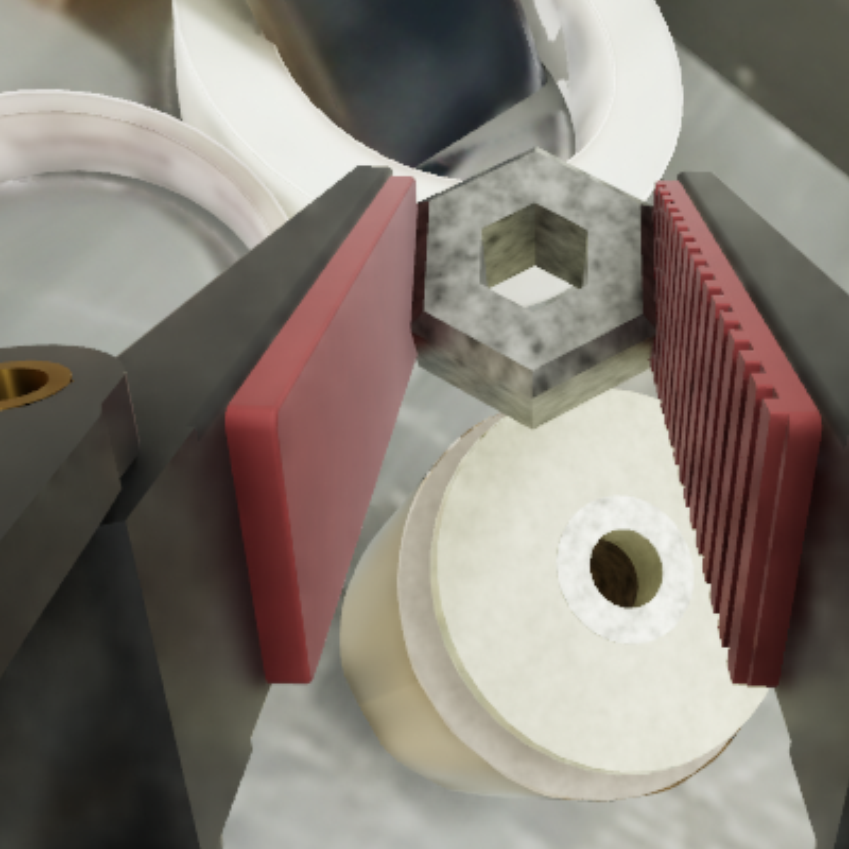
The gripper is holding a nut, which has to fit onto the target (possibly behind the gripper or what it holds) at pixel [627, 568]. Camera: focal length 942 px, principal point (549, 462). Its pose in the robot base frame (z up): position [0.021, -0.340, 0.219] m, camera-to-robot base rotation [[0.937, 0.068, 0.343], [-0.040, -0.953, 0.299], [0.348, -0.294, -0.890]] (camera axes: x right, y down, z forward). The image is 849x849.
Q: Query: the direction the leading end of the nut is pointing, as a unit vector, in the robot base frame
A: [0.34, -0.01, -0.94]
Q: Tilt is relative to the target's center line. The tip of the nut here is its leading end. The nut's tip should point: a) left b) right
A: a
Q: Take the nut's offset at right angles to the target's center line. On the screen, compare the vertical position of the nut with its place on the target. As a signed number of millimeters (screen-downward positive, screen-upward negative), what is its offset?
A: -25.8 mm
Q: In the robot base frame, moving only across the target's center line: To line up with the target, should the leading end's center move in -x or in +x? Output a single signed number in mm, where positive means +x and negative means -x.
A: +28.8
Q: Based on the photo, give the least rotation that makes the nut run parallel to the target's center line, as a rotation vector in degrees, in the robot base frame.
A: [0, 20, 0]
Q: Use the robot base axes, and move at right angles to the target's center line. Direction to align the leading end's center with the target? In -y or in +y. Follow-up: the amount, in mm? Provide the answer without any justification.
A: -y, 27.1 mm
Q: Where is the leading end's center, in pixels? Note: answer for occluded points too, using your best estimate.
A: (534, 314)
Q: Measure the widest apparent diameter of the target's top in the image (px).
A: 395 px
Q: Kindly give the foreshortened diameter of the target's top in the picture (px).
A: 346 px
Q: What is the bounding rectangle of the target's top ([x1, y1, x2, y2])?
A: [438, 387, 792, 772]
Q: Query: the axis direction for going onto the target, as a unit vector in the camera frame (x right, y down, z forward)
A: [-0.35, 0.29, 0.89]
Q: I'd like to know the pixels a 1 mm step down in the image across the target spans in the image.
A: 5.7
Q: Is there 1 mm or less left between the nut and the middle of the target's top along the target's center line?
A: no
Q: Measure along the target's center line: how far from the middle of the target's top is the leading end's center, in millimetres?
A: 36.3 mm
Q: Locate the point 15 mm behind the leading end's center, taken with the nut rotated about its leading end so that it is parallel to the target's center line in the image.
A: (575, 261)
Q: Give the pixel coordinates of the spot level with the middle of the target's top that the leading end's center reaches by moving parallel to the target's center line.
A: (463, 406)
